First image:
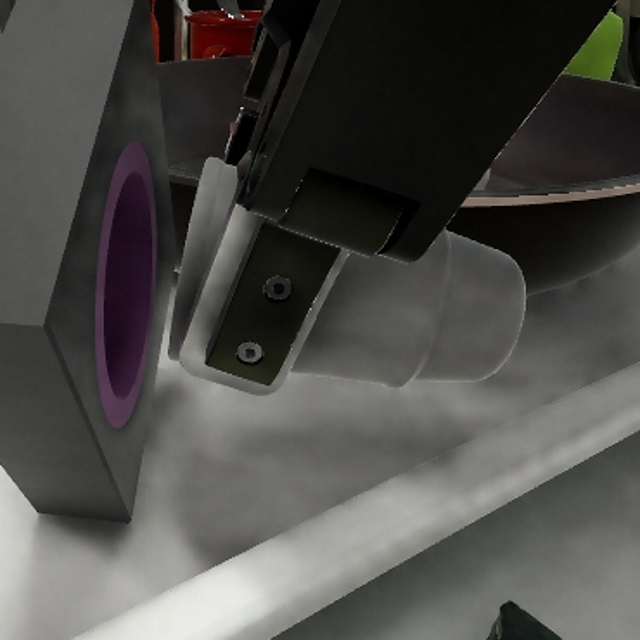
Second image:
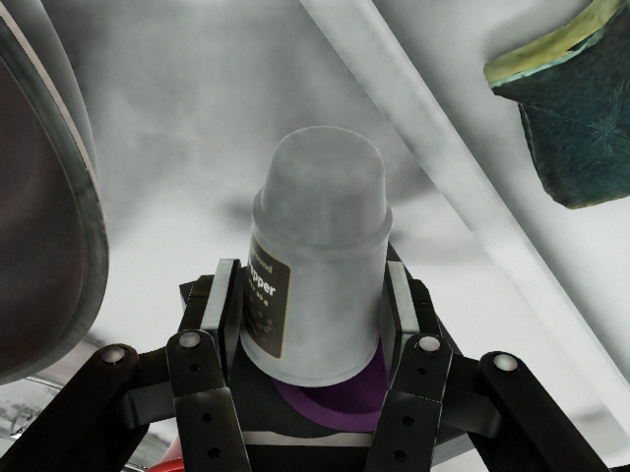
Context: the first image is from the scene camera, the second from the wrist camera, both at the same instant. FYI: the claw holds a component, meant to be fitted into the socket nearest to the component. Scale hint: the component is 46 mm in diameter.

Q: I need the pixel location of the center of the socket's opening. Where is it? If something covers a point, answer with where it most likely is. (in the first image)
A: (131, 287)
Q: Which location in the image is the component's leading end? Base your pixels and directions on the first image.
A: (188, 260)
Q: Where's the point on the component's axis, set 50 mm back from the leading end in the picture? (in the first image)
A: (409, 302)
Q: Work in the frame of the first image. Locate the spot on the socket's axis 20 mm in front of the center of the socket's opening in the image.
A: (226, 293)
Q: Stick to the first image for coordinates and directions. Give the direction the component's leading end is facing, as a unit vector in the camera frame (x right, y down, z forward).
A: [-0.98, -0.20, 0.05]
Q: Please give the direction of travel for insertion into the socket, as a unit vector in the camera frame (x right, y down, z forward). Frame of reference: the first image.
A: [-0.99, -0.08, 0.13]
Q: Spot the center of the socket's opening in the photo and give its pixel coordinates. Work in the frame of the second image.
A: (351, 348)
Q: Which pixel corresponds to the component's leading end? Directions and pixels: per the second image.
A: (309, 329)
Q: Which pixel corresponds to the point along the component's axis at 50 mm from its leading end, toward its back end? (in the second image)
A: (322, 210)
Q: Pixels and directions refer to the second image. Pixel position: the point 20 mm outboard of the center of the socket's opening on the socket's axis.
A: (358, 316)
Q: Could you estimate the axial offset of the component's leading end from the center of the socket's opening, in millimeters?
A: 10 mm
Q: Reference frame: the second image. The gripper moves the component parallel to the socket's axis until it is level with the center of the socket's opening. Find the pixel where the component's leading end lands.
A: (307, 344)
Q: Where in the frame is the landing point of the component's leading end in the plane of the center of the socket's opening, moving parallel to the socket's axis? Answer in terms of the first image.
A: (145, 257)
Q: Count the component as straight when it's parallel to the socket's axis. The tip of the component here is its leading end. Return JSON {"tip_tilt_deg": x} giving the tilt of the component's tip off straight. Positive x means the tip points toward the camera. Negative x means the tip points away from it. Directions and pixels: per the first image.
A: {"tip_tilt_deg": 3.8}
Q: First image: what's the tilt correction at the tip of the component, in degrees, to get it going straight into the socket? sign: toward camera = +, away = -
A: -3.8°
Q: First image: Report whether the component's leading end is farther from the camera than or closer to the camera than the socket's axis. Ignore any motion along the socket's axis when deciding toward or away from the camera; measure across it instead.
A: farther
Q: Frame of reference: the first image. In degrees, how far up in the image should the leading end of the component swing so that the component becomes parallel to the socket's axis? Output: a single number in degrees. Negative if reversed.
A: -7.3
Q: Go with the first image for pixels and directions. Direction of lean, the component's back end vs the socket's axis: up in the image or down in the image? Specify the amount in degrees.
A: down, 7.3°
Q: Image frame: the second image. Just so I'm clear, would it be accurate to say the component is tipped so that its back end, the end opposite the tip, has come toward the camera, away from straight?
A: No
